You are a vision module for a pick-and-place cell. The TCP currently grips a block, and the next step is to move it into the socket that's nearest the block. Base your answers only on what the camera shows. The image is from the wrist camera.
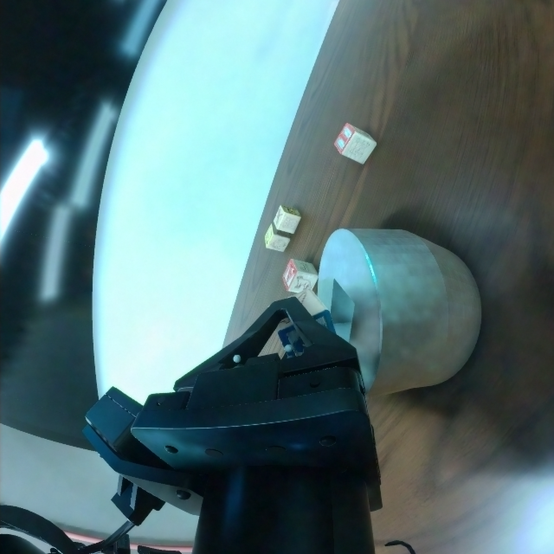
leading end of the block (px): (325, 317)
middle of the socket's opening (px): (340, 315)
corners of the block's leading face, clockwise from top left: (310, 287), (329, 308), (341, 348), (323, 323)
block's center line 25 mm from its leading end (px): (287, 334)
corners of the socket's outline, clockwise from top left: (333, 277), (354, 303), (346, 356), (329, 324)
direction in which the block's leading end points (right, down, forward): [0.92, -0.39, 0.07]
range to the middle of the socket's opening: 17.0 cm
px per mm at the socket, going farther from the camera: 0.6
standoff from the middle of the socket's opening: 9.5 mm
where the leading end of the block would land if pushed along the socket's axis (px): (340, 315)
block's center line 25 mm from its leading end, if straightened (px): (284, 320)
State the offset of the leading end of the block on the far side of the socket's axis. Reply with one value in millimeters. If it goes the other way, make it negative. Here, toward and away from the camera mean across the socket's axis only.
-0.4
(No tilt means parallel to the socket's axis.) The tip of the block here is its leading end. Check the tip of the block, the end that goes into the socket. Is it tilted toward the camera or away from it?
Toward the camera
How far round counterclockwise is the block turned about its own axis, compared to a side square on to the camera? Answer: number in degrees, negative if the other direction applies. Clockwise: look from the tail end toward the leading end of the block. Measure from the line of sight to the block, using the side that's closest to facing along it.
-35
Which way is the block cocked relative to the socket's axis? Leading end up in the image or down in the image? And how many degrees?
up, 20°
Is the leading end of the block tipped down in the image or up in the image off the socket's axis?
up
